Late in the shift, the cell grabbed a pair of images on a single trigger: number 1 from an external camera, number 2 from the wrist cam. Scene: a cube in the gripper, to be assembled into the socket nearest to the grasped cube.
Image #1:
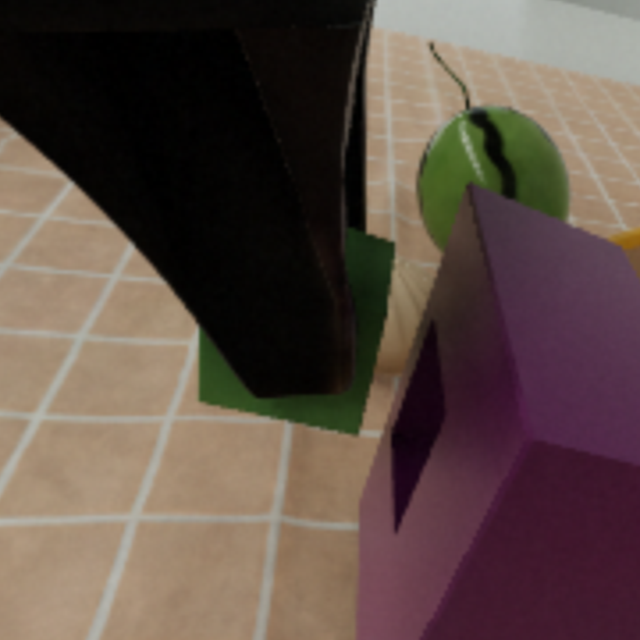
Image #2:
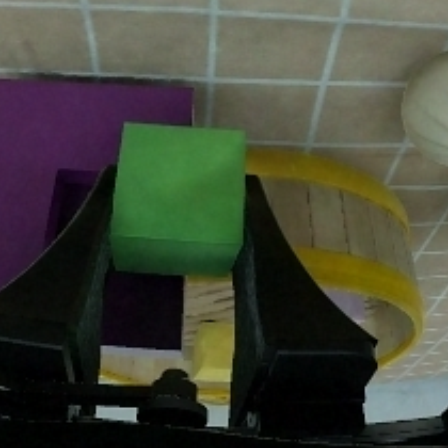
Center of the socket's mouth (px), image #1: (414, 425)
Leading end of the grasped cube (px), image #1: (378, 339)
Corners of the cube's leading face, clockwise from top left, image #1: (397, 239), (388, 311), (358, 440), (370, 359)
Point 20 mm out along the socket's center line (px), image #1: (317, 402)
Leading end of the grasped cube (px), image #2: (176, 225)
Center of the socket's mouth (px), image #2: (100, 220)
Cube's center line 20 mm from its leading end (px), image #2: (179, 200)
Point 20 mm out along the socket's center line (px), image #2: (91, 199)
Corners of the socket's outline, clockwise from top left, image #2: (54, 168), (159, 174), (152, 275), (40, 265)
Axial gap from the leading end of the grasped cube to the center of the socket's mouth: 0.84 cm
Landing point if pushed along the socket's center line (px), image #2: (176, 232)
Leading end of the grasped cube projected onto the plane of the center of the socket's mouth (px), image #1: (413, 349)
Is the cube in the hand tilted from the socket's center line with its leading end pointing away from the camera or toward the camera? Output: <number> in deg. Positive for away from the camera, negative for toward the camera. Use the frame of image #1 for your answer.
-5
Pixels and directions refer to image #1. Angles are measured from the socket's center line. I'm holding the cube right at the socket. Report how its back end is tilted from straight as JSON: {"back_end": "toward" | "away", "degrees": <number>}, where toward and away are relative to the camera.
{"back_end": "away", "degrees": 5}
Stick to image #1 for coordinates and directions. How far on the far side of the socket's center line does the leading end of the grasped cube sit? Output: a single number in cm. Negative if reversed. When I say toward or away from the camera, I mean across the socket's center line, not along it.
1.98
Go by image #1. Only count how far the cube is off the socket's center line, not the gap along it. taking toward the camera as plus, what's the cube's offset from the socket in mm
-19.8 mm
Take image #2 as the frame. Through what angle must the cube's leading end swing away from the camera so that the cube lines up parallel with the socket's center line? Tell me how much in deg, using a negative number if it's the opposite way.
2
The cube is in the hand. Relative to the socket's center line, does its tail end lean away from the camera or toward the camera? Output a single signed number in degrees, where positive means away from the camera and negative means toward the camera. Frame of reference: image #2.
2
